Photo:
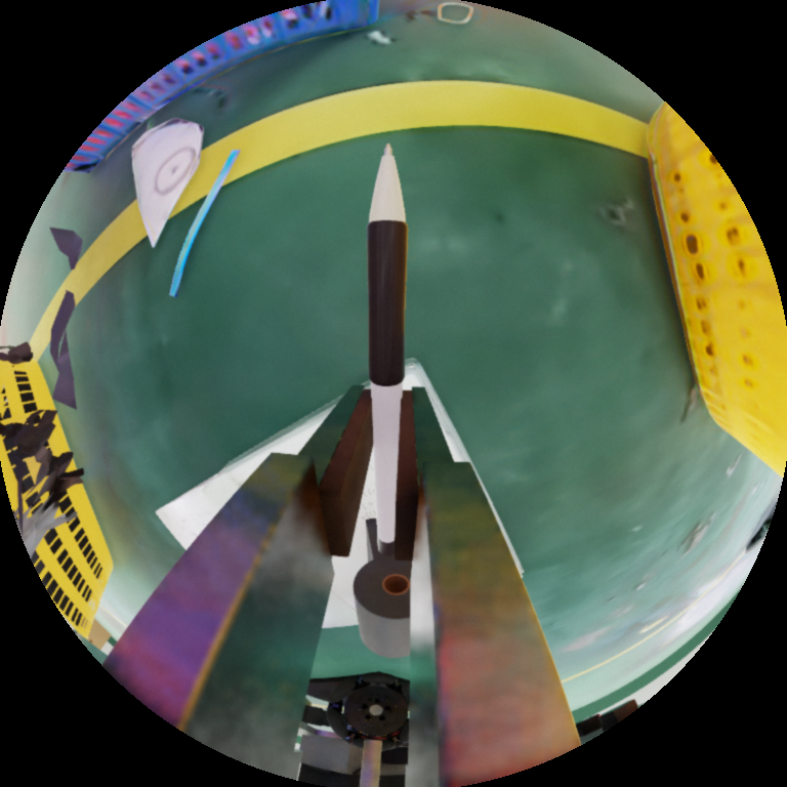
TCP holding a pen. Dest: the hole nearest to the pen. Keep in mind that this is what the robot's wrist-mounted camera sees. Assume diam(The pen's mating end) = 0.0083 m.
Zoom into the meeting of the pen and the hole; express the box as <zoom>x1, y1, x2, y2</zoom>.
<zoom>320, 480, 450, 610</zoom>
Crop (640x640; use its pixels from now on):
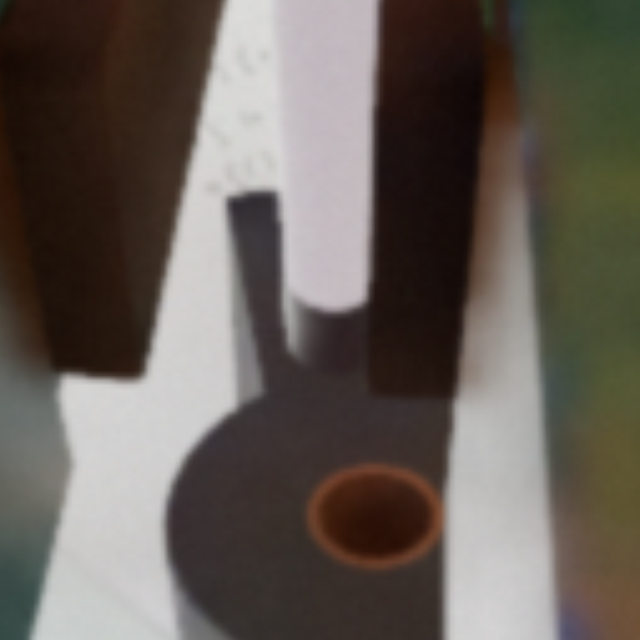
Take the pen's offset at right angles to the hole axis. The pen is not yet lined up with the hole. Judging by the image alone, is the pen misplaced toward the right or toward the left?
Toward the left
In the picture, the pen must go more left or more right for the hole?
More right
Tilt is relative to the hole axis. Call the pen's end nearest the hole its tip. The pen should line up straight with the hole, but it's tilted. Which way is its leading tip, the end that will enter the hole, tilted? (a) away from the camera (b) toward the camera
a
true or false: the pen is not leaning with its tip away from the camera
false
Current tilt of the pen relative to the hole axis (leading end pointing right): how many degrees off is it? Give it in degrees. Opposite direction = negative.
0
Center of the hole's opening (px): [375, 515]
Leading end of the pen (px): [334, 342]
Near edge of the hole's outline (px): [375, 559]
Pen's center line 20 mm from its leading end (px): [332, 216]
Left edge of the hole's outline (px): [318, 513]
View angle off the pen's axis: 30 deg
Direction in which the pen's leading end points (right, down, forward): [-0.01, 0.89, 0.46]
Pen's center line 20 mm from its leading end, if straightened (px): [336, 177]
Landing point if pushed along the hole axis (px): [332, 517]
